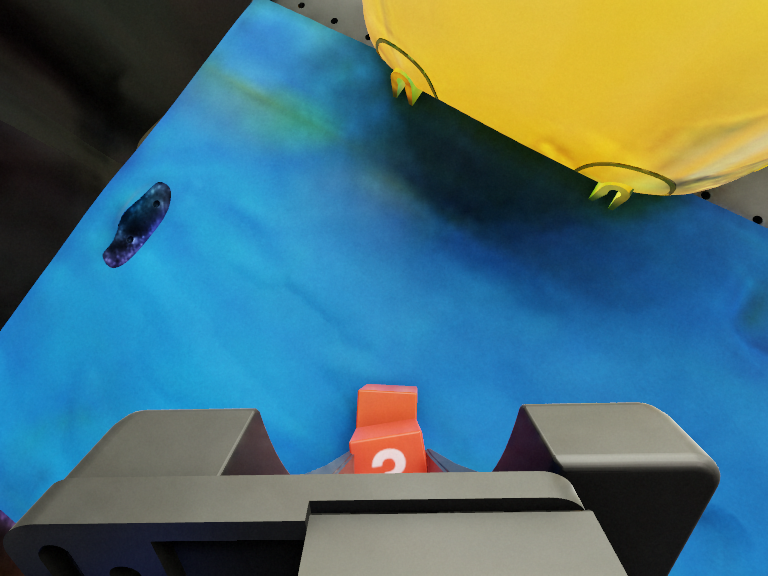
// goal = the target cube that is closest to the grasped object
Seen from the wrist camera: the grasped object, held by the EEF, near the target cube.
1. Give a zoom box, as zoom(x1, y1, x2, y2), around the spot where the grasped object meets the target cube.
zoom(260, 320, 470, 530)
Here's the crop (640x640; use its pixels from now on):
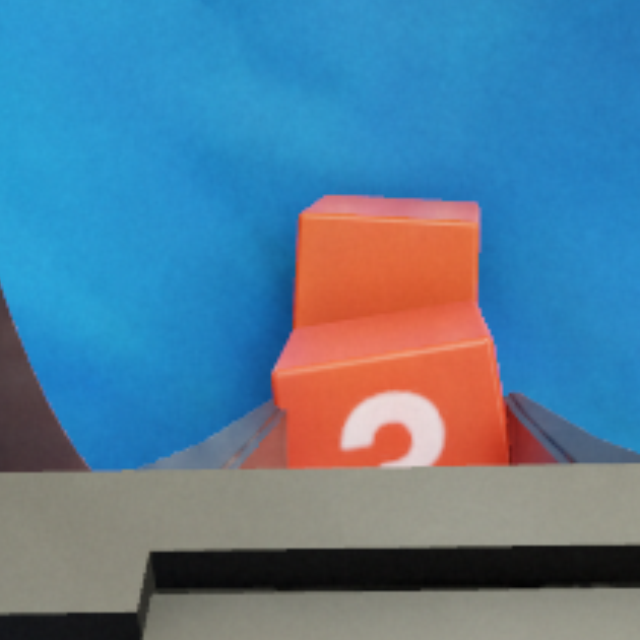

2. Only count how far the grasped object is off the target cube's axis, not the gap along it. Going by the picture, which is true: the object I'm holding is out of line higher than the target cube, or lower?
lower

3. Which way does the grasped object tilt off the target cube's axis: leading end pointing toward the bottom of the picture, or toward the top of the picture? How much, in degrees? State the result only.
2° down

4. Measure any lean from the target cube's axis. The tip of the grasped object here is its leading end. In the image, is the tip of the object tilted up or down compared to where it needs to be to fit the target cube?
down

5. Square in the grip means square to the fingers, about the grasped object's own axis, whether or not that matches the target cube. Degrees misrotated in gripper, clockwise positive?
-8°

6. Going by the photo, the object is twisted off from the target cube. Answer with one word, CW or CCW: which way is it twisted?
CCW

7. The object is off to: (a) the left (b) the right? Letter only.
b
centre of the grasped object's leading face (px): (398, 412)
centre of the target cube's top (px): (384, 312)
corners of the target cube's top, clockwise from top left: (296, 211), (480, 221), (475, 419), (286, 405)
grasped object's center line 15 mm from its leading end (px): (398, 441)
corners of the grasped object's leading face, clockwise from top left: (290, 327), (475, 297), (509, 500), (317, 531)
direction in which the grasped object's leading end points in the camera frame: [0.02, 0.20, 0.98]

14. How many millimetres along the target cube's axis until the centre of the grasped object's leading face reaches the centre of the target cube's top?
Hard to tell from nearly end-on: about 0 to 10 mm. A side view would settle it.
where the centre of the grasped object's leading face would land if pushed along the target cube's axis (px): (399, 408)
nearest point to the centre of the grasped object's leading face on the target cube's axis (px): (382, 315)
